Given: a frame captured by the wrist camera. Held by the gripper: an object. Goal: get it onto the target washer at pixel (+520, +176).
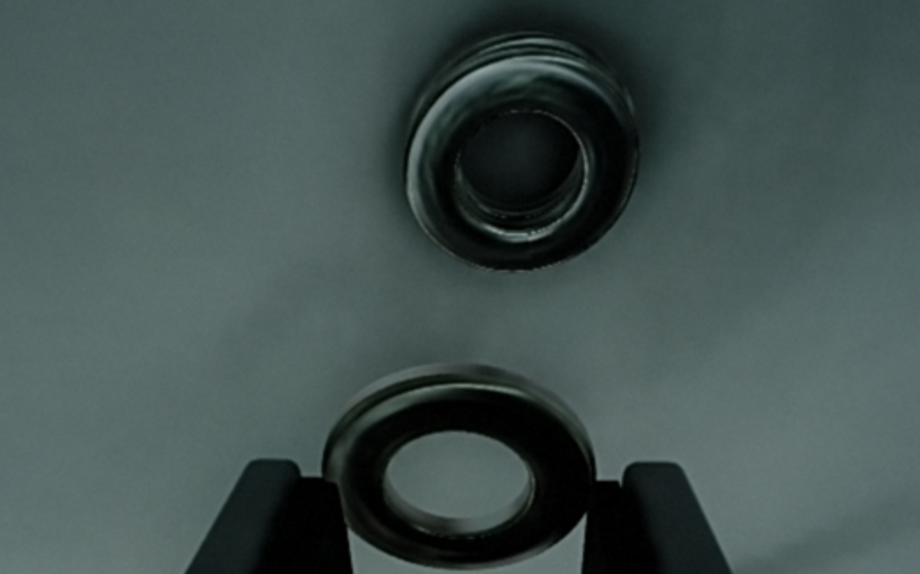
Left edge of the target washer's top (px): (402, 186)
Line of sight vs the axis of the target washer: 27°
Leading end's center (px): (457, 468)
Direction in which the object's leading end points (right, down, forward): [0.07, -0.65, 0.75]
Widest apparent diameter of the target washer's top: 244 px
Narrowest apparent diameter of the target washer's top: 218 px

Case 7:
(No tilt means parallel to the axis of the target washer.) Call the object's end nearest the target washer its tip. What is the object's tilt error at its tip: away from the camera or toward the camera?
The tip is off by 4° away from the camera.

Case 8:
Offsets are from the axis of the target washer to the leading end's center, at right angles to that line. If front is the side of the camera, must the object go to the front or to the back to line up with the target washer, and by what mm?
To the front, 11.2 mm.
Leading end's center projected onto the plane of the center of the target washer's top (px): (458, 292)
